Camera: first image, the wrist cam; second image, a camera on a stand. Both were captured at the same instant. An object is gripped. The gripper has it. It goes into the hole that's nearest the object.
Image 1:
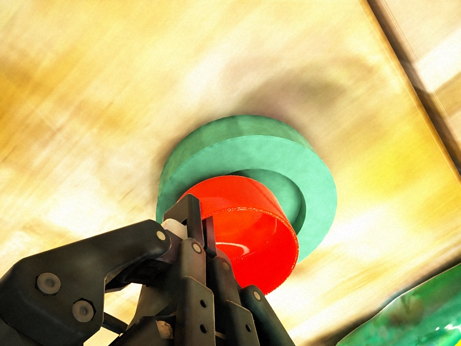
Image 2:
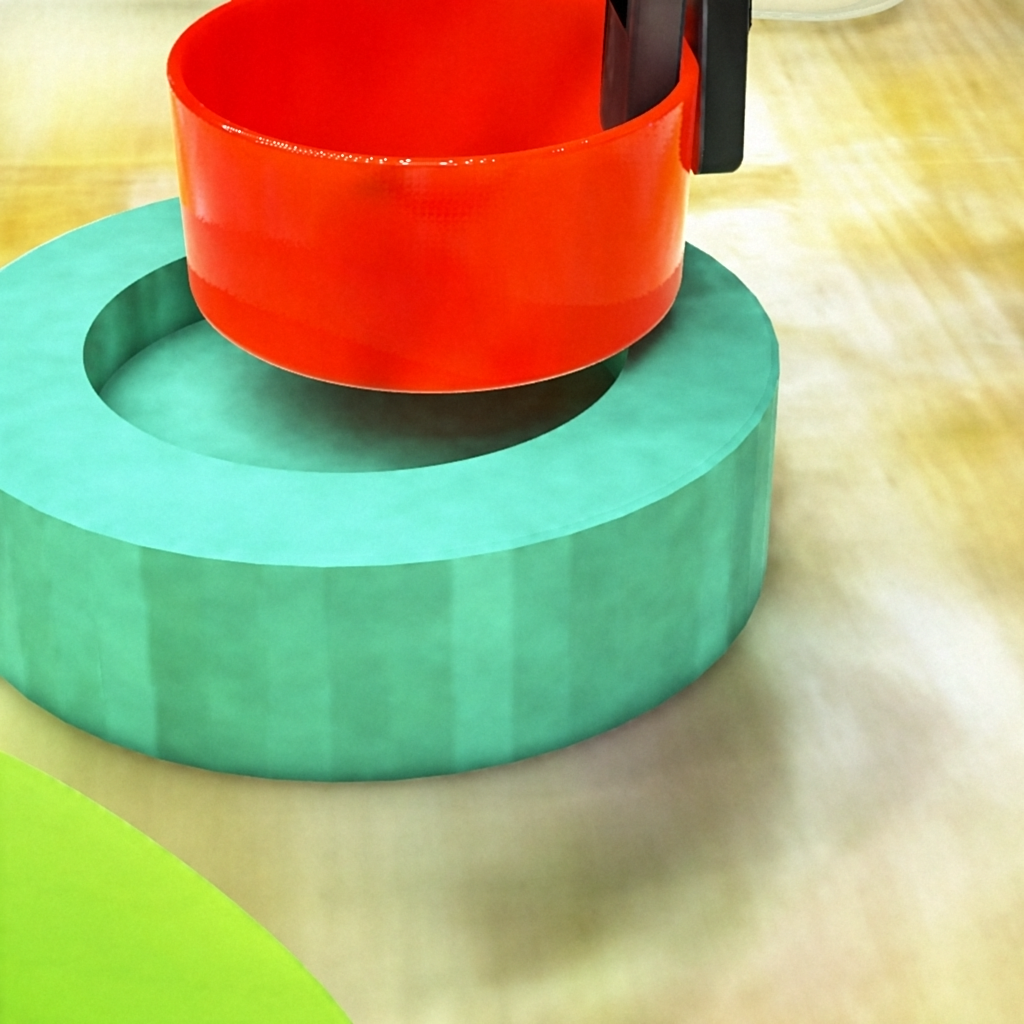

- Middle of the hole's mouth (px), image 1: (249, 219)
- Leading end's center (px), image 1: (226, 222)
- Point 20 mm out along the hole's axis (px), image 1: (254, 240)
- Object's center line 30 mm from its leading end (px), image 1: (233, 255)
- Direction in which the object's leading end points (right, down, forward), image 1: [-0.15, -0.49, 0.86]
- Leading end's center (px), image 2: (436, 278)
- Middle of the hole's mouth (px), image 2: (357, 337)
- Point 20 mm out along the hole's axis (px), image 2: (352, 207)
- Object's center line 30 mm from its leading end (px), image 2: (433, 84)
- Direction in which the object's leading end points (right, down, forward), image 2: [0.00, 0.84, 0.54]
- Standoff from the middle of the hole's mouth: 4 mm
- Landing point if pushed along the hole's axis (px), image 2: (436, 302)
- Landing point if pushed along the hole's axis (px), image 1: (225, 218)
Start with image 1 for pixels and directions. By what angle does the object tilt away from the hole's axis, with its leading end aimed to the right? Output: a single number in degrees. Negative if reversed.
-1
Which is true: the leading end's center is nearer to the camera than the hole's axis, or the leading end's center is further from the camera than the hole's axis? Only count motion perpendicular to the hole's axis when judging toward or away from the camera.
Nearer
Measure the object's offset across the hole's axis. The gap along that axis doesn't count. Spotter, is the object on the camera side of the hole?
Yes
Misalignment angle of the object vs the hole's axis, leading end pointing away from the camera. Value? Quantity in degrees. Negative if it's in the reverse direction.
1
